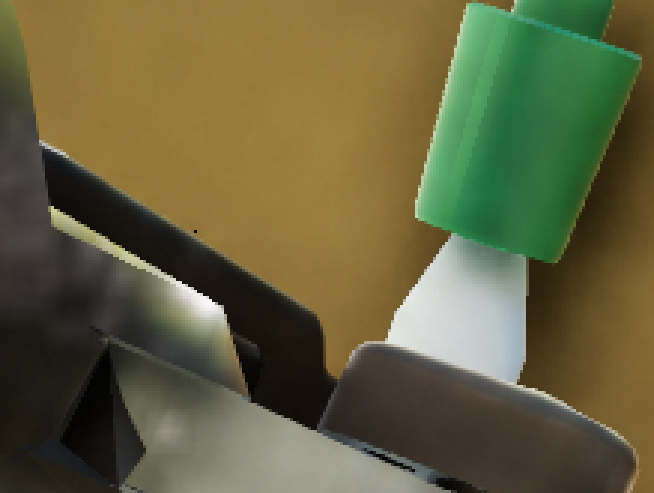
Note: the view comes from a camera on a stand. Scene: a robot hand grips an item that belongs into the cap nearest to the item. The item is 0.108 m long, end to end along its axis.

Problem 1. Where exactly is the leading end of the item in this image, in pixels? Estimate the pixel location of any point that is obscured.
(489, 244)
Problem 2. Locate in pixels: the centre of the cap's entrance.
(485, 239)
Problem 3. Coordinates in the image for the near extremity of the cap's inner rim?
(484, 243)
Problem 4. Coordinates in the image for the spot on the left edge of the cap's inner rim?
(419, 217)
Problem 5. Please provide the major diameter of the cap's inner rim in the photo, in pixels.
138
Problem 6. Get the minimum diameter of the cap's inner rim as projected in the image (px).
7
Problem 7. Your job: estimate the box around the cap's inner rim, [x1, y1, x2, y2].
[420, 218, 551, 261]
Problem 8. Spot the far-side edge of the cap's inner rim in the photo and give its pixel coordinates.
(487, 236)
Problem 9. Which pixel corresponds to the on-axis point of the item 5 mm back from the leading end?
(475, 289)
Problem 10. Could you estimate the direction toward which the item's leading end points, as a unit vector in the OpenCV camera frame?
[0.30, -0.94, -0.16]
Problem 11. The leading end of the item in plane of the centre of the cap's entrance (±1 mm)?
Yes
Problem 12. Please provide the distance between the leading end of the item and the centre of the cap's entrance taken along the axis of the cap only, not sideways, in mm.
0.3
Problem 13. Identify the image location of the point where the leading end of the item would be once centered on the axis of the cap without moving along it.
(484, 242)
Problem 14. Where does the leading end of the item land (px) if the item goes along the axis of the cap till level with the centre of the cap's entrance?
(490, 241)
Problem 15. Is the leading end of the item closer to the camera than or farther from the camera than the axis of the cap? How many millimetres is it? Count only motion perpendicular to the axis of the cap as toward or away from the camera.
Can't tell exactly from this view: probably between 7.0 mm closer and 19.0 mm farther. I'd look again from closer, or from another side.
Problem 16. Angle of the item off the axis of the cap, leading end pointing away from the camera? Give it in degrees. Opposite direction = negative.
-1
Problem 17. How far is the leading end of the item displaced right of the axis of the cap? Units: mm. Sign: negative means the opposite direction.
+0.5
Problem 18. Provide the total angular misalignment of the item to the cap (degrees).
1
